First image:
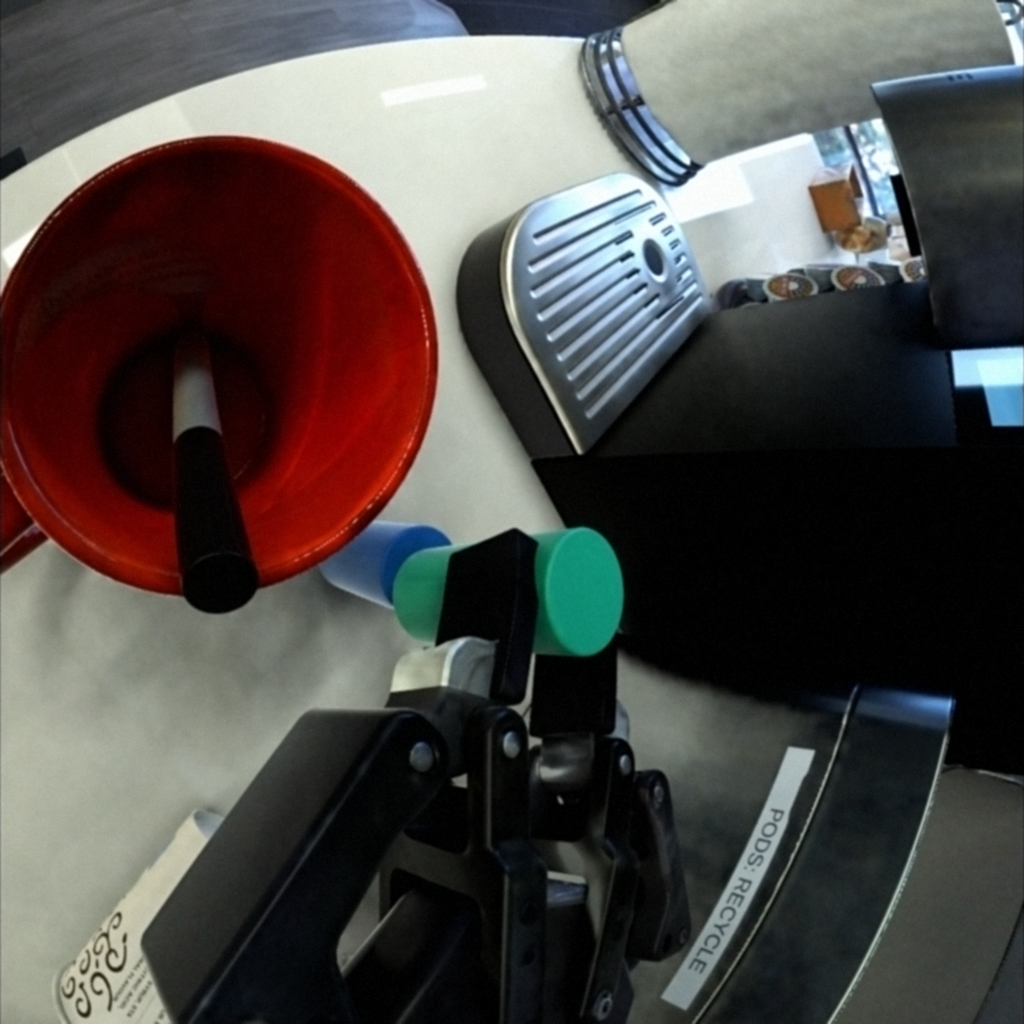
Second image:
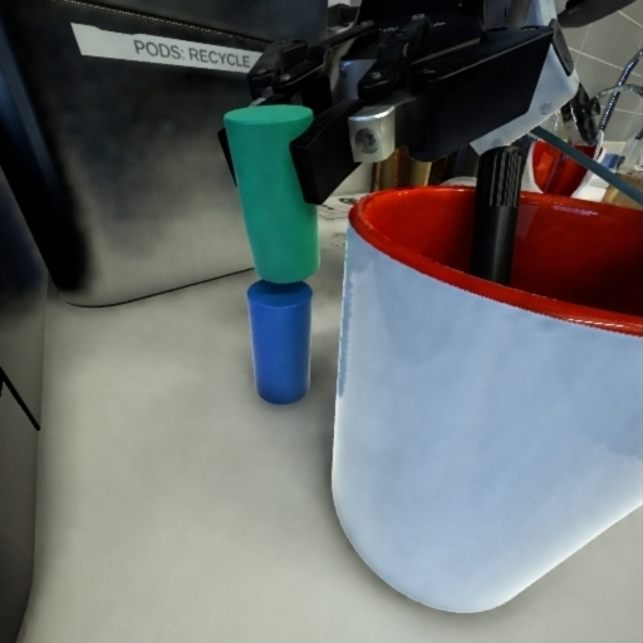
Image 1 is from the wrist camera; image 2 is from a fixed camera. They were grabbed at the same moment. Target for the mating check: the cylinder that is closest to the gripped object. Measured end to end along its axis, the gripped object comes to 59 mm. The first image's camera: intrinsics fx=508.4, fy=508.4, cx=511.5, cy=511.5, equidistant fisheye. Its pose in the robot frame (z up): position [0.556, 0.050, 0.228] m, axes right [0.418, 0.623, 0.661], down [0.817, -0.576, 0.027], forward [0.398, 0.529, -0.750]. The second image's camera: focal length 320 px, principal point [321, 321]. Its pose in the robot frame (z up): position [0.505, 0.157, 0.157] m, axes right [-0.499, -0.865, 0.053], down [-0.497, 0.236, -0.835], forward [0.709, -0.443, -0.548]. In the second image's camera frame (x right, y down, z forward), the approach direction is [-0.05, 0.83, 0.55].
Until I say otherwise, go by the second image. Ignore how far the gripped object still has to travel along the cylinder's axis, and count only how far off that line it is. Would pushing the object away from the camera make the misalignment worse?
Yes
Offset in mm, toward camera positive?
-5.9 mm
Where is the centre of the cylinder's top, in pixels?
[280, 290]
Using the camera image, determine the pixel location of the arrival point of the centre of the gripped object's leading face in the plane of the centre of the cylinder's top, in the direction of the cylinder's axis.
[287, 284]
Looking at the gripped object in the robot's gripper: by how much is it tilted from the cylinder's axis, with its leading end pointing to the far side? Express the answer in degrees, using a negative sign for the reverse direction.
8
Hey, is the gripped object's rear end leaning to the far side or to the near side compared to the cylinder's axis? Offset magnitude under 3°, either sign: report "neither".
near side
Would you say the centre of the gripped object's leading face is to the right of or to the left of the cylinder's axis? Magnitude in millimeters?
3.4 mm right
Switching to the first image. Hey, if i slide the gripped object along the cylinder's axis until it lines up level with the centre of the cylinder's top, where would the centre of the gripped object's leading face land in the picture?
[416, 591]
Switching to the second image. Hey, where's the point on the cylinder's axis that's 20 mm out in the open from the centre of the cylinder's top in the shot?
[279, 247]
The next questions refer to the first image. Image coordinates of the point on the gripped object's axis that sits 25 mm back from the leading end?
[487, 595]
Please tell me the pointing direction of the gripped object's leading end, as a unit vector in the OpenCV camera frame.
[-0.71, 0.13, 0.69]
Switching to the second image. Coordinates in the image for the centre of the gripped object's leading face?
[287, 265]
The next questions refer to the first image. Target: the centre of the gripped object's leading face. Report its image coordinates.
[432, 596]
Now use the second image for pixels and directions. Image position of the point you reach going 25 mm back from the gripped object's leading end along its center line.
[280, 211]
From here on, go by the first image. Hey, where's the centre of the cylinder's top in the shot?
[422, 571]
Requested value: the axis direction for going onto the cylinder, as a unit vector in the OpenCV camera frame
[-0.66, -0.03, 0.75]
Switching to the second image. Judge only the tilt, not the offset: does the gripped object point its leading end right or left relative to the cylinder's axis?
right
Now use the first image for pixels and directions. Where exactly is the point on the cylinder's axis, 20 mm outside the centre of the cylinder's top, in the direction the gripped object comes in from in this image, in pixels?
[458, 579]
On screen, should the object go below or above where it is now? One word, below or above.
above
